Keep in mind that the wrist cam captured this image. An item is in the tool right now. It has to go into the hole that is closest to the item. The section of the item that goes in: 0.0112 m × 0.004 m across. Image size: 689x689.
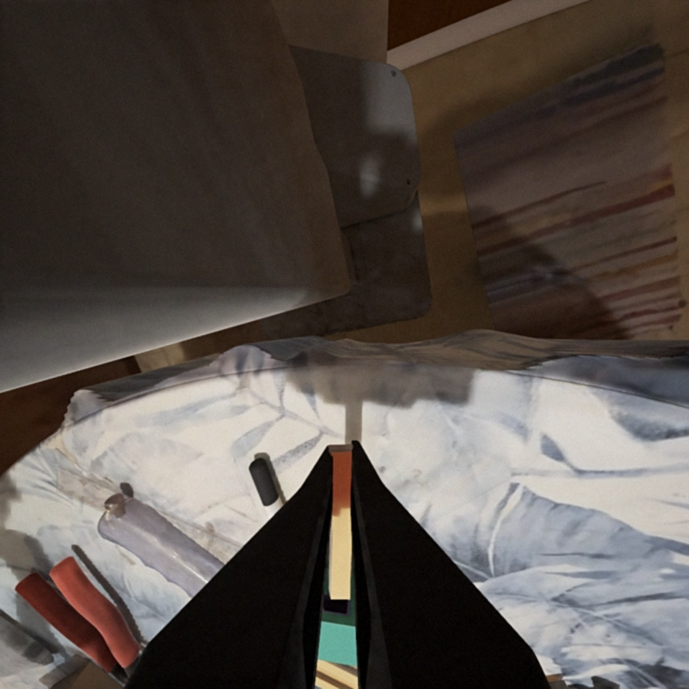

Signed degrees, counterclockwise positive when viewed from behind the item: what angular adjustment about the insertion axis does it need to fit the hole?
-6

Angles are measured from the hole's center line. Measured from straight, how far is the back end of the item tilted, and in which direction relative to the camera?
5°, toward the camera

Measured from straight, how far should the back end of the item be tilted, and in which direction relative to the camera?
5°, away from the camera

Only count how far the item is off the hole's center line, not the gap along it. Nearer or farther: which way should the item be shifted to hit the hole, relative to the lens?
Farther

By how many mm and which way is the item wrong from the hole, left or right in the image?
2 mm right

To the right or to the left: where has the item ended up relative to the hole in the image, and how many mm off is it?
To the right, 2 mm
